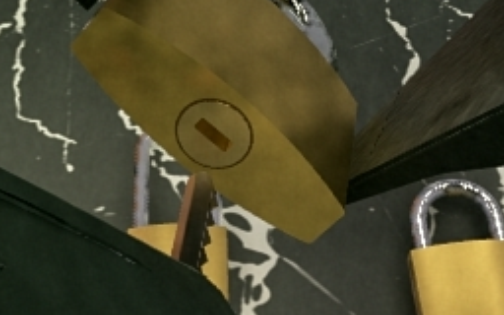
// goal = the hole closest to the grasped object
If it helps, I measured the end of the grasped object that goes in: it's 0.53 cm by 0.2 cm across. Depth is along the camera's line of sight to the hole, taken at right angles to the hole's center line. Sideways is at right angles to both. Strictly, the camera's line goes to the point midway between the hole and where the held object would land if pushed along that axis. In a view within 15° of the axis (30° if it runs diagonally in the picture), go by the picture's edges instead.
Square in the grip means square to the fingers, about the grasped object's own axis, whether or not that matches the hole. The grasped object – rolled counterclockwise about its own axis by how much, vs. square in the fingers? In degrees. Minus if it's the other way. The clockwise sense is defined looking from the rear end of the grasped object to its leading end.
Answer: -7
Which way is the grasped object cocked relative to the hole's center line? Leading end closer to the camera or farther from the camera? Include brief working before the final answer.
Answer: If it were straight, the grasped object would be seen about 32° from end-on
It's seen about 43° from end-on
Its rear end leans 43 - 32 = 11° farther from the camera, so its leading end points closer to the camera
Answer: closer
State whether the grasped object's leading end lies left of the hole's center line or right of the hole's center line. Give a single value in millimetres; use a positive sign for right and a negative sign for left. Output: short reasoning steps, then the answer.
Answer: Leading end at [203, 175], hole at [213, 135]
Gap along the axis ≈ 11.3 mm
Pushed straight in, it lands at [216, 137]
Its miss has a component of 3.3 px right
Scale that way ≈ 6.76 px/mm
Offset = 3.3 / 6.76 = 0.5 mm
Answer: 0.5
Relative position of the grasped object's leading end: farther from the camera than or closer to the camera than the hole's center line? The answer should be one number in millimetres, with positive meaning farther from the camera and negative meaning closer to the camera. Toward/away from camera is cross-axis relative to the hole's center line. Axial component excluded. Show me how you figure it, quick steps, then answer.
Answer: Leading end at [203, 175], hole at [213, 135]
Gap along the axis ≈ 11.3 mm
Pushed straight in, it lands at [216, 137]
Its miss has a component of 1.4 px farther from the camera
Scale that way ≈ 5.76 px/mm
Offset = 1.4 / 5.76 = 0.2 mm
Answer: 0.2
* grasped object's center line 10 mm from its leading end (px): [193, 225]
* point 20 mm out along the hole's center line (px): [188, 205]
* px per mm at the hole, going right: 6.8
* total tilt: 12°
